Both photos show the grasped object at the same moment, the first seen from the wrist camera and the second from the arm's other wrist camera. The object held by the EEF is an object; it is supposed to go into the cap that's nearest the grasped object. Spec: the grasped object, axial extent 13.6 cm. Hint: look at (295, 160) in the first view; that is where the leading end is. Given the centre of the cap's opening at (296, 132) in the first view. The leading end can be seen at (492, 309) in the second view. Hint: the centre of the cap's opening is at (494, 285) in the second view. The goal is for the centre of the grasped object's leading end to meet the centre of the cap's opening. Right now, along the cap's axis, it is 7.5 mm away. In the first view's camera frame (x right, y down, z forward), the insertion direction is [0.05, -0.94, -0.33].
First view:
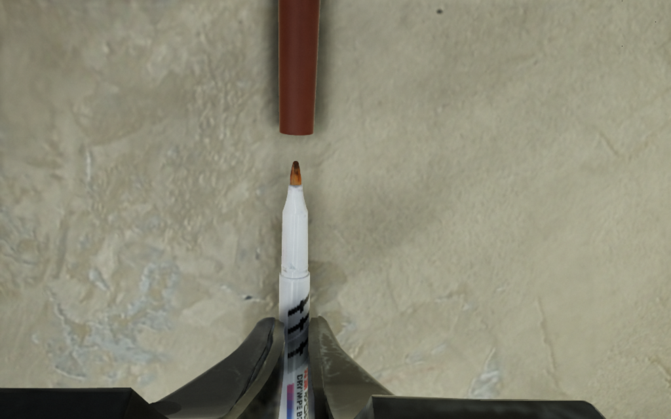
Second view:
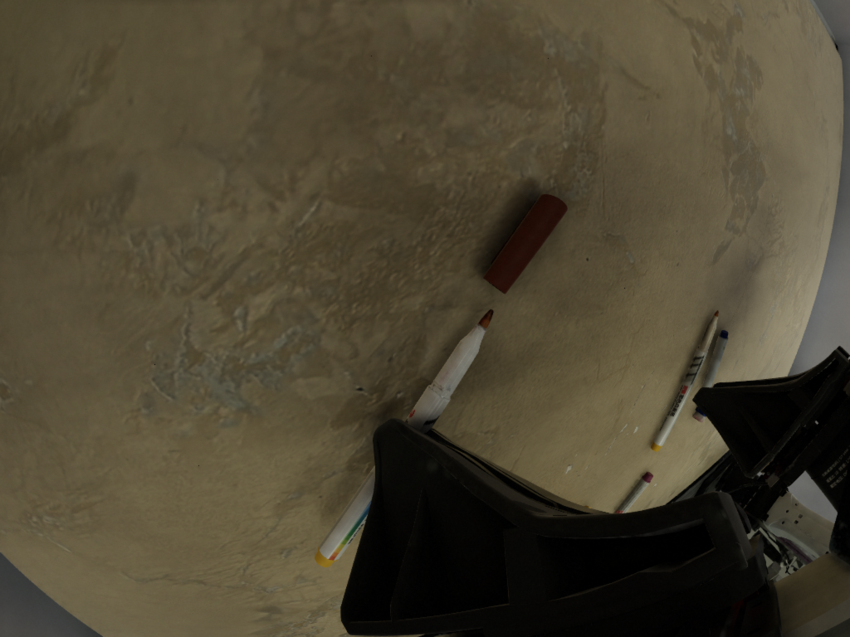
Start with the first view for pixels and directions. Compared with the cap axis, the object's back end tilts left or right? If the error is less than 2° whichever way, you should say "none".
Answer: none

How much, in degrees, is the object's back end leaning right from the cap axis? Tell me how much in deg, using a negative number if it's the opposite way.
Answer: +0.7

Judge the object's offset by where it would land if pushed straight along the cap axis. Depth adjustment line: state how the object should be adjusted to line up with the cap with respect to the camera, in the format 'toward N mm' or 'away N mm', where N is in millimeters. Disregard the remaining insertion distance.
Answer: away 7 mm

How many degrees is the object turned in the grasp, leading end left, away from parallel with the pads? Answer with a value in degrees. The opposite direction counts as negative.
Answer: -0.1

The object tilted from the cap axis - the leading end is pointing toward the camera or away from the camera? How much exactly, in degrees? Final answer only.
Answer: Away, 6.3°

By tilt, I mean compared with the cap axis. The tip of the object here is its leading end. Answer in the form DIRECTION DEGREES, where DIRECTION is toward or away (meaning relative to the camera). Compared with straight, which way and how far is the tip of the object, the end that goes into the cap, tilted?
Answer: away 6.3
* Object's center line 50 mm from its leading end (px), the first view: (294, 312)
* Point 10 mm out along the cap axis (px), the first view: (295, 163)
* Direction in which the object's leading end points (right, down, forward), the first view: [0.03, -0.97, -0.22]
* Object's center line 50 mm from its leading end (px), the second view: (420, 421)
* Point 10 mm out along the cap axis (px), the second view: (478, 306)
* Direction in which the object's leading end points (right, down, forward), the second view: [0.53, -0.85, -0.07]
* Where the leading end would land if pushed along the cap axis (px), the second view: (504, 293)
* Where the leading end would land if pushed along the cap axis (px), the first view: (296, 136)

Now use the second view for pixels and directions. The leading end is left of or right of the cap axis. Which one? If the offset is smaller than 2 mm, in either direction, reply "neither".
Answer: Right

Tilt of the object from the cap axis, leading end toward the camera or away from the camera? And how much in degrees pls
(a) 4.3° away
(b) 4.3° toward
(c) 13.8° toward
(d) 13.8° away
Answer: a

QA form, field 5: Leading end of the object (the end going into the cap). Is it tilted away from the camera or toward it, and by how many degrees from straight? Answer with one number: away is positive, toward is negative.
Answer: 4.3°
